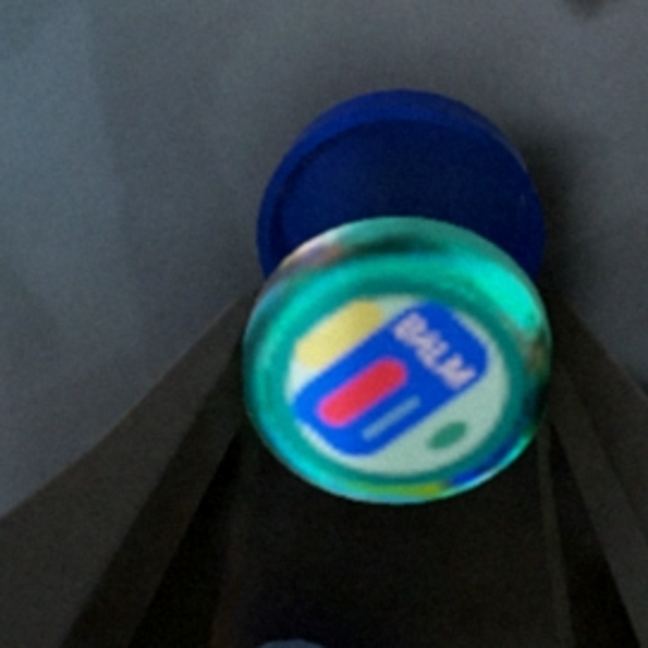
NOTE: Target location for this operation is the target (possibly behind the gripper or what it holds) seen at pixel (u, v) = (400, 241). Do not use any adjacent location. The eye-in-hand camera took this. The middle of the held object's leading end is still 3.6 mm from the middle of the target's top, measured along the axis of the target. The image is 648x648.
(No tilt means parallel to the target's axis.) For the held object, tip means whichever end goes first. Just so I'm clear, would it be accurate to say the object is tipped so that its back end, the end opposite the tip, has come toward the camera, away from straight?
No
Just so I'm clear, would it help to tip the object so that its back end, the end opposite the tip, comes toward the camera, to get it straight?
Yes
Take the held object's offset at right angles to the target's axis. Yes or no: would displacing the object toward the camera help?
Yes
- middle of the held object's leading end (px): (399, 349)
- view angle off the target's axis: 30 degrees
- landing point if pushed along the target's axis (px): (400, 331)
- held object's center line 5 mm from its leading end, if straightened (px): (397, 377)
